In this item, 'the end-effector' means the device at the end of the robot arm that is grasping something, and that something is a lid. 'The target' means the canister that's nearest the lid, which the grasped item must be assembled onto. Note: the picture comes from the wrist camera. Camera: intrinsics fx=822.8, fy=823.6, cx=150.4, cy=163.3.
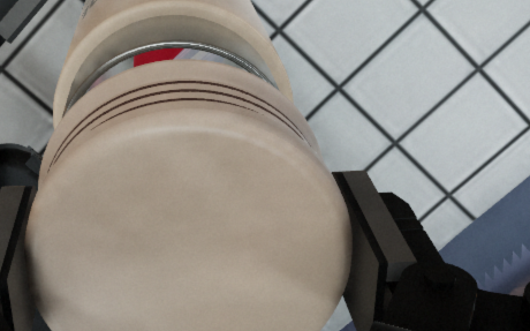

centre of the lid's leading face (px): (181, 193)
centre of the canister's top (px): (176, 157)
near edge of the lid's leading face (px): (171, 58)
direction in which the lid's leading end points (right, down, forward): [-0.02, -0.45, 0.89]
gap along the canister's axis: 10.6 mm
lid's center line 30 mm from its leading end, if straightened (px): (187, 260)
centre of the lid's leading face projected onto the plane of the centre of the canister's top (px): (180, 174)

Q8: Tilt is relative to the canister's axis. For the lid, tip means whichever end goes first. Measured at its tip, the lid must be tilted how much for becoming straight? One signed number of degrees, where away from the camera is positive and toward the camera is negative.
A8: +3°

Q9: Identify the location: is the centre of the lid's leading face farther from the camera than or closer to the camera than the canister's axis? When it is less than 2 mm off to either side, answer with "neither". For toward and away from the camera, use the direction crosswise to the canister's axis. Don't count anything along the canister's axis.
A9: farther

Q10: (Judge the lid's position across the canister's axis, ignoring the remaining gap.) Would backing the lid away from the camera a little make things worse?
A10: Yes

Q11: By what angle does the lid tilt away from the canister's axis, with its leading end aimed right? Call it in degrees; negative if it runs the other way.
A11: -1
